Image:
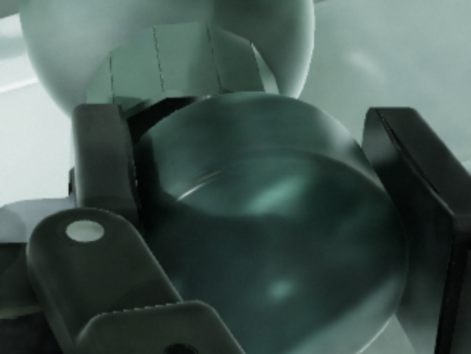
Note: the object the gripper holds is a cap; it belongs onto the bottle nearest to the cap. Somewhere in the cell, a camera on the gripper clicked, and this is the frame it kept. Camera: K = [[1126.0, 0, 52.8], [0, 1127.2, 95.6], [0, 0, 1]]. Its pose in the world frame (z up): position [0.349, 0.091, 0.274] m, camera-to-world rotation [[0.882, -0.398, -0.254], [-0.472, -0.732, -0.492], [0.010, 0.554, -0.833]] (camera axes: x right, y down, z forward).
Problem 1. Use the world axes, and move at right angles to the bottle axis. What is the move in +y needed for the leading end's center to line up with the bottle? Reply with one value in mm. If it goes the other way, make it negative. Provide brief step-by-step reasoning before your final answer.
Move right ≈ -6.5 mm, along [0.97, -0.25, 0.00]
Move away from the camera ≈ 2.5 mm, along [-0.25, -0.97, 0.00]
y: -6.5 × -0.25 + 2.5 × -0.97 = -0.8 mm
Answer: -0.8

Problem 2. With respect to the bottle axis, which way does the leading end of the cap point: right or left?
Left

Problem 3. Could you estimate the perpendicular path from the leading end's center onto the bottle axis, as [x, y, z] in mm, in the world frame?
[-6.9, -0.8, 0.0]

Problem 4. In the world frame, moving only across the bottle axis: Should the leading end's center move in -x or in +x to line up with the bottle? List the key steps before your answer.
Move right ≈ -6.5 mm, along [0.97, -0.25, 0.00]
Move away from the camera ≈ 2.5 mm, along [-0.25, -0.97, 0.00]
x: -6.5 × 0.97 + 2.5 × -0.25 = -6.9 mm
Answer: -x

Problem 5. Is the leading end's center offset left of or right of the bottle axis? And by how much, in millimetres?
6.5 mm right

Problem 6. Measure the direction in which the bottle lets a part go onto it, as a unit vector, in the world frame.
[0.00, 0.00, -1.00]

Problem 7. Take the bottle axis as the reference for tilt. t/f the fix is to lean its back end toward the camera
false

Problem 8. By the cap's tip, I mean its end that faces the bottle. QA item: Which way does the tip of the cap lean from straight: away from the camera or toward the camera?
The tip leans 11° away from the camera.

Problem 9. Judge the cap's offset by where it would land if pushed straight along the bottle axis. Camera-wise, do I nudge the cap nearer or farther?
farther

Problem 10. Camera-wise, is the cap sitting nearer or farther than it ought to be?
nearer

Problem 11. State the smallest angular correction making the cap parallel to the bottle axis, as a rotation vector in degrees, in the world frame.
[9, -6, 0]
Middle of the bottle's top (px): (191, 173)
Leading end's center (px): (240, 198)
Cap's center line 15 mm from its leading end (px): (259, 249)
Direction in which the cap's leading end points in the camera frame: [-0.02, -0.38, 0.92]
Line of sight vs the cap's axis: 30°

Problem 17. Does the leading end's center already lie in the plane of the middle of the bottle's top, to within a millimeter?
No
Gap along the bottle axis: 11.3 mm
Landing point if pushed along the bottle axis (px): (229, 153)
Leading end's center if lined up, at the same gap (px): (200, 219)
